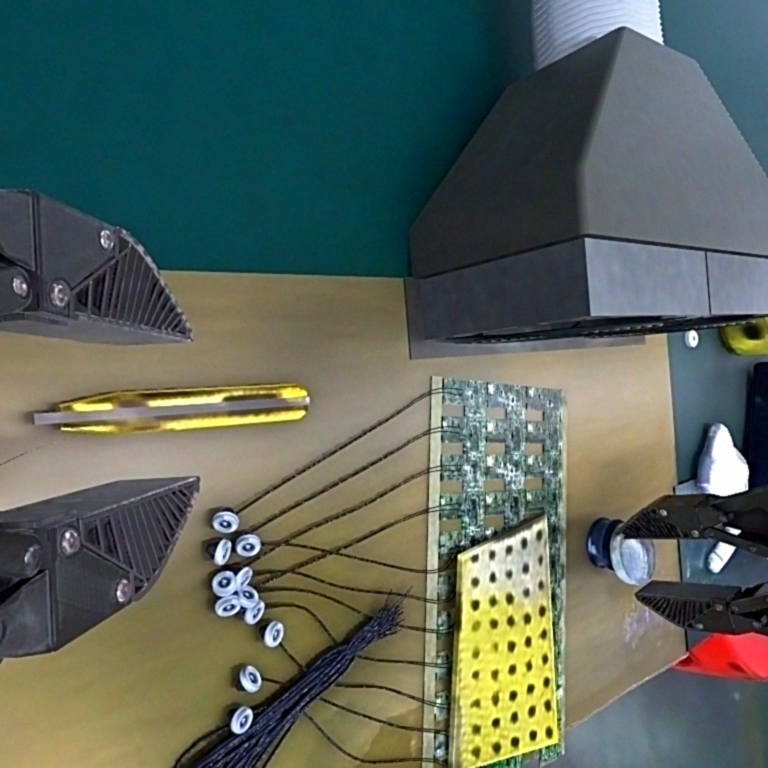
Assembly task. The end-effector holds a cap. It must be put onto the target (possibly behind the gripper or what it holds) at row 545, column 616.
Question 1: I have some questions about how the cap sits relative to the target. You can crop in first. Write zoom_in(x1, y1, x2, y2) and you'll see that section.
zoom_in(580, 490, 710, 620)
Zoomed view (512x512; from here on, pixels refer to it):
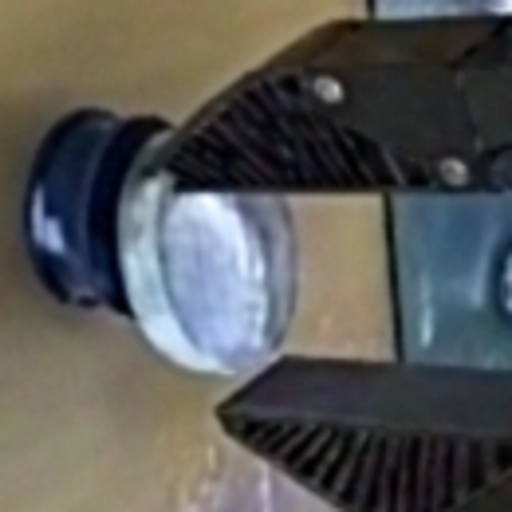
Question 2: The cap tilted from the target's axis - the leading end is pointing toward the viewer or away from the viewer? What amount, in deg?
4° away
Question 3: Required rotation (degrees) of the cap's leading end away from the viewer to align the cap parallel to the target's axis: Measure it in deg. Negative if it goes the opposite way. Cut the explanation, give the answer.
-4
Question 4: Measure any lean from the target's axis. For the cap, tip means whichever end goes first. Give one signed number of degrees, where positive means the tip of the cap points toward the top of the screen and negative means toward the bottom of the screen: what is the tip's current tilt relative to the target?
-9
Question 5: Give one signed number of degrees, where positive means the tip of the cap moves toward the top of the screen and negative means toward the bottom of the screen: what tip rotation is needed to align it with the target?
9
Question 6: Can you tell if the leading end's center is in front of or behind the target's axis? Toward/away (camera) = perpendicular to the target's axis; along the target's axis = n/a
Behind
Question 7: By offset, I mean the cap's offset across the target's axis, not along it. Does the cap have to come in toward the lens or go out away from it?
in
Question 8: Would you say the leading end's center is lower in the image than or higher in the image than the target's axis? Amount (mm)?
4.5 mm lower
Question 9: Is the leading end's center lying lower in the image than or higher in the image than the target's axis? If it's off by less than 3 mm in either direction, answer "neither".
Lower
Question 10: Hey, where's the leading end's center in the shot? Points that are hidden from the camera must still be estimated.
x=190, y=248
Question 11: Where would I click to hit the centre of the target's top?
x=145, y=217
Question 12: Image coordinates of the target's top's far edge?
x=201, y=227
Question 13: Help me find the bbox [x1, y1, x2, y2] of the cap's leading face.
[118, 129, 259, 369]
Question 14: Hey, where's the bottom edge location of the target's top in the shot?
x=134, y=321
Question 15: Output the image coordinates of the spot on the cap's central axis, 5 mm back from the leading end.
x=213, y=248
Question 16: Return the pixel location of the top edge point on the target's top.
x=156, y=114
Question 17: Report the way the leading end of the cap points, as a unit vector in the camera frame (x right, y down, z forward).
[-0.58, 0.20, 0.79]
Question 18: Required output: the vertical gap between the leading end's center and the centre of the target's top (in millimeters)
9.1
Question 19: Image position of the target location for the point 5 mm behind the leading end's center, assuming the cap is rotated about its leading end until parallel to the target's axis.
x=213, y=252
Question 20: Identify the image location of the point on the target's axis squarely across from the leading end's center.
x=187, y=224
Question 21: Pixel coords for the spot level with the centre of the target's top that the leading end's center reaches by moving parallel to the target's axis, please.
x=149, y=240
